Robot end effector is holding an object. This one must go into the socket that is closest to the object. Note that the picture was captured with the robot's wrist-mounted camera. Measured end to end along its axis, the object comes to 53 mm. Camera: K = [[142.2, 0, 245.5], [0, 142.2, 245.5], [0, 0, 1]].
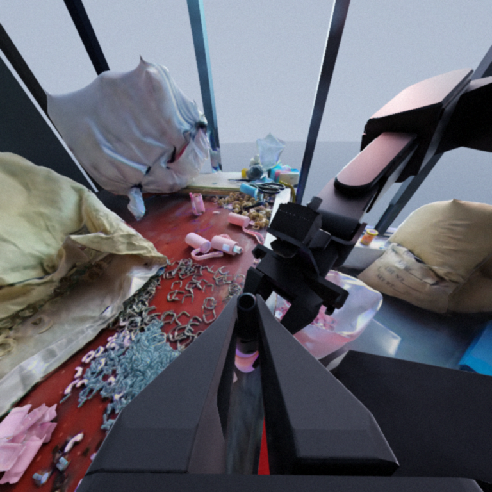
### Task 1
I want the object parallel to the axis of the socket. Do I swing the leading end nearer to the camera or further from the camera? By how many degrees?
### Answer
further, 4 deg
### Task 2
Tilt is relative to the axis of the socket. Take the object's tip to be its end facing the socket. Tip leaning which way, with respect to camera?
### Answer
Toward the camera.
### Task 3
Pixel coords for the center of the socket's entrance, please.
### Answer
[245, 338]
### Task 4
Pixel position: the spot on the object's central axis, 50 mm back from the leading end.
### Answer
[246, 303]
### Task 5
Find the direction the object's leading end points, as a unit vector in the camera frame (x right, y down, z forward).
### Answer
[0.02, 0.81, 0.59]
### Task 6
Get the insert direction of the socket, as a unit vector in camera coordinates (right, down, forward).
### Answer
[0.03, 0.76, 0.65]
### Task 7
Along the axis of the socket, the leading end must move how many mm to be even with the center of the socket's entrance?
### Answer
Can't tell exactly from this far: probably 1 to 17 mm. A closer look would settle it.
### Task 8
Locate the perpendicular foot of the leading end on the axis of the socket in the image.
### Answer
[244, 335]
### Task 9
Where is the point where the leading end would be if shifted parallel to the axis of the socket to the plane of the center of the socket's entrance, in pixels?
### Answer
[247, 339]
